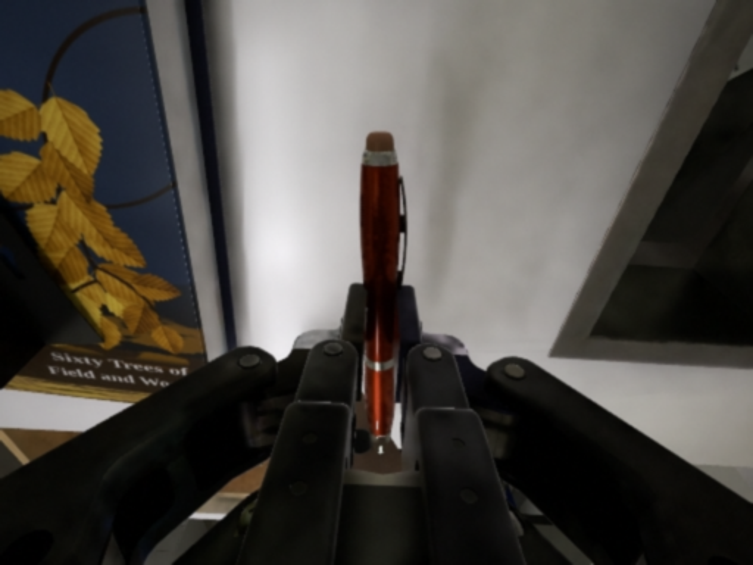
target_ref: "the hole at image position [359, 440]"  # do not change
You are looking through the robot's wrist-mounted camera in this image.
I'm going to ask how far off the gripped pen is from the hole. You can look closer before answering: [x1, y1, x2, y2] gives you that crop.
[320, 370, 470, 520]
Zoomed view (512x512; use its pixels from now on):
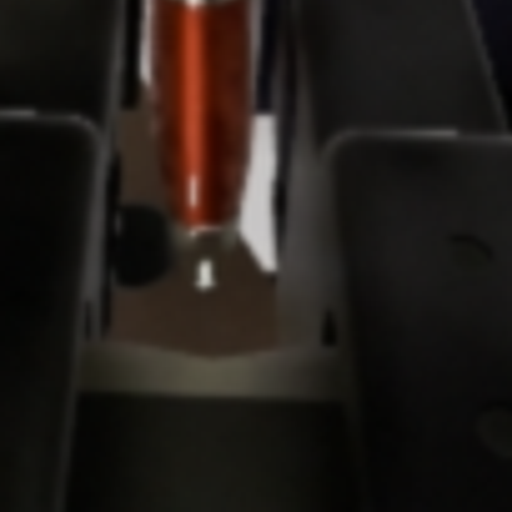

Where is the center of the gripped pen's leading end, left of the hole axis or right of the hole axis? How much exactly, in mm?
right, 9.7 mm

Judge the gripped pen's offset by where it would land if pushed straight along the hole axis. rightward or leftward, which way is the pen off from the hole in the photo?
rightward

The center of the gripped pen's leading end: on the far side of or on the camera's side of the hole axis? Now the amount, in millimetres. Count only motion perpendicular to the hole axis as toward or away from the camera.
camera's side, 10.2 mm

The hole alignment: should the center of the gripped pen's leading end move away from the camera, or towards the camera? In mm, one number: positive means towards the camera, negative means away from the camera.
-10.2

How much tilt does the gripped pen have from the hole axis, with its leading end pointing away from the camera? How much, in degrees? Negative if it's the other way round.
-6.7

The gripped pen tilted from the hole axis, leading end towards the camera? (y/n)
yes
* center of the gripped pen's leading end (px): (204, 276)
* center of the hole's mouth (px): (133, 244)
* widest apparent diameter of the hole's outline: 88 px
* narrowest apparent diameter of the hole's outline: 81 px
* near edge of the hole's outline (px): (133, 286)
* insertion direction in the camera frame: [0.00, 0.81, 0.59]
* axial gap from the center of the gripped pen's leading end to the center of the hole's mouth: 8.9 mm
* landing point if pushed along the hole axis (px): (203, 311)
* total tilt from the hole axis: 6.7 deg
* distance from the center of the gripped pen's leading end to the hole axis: 14.1 mm
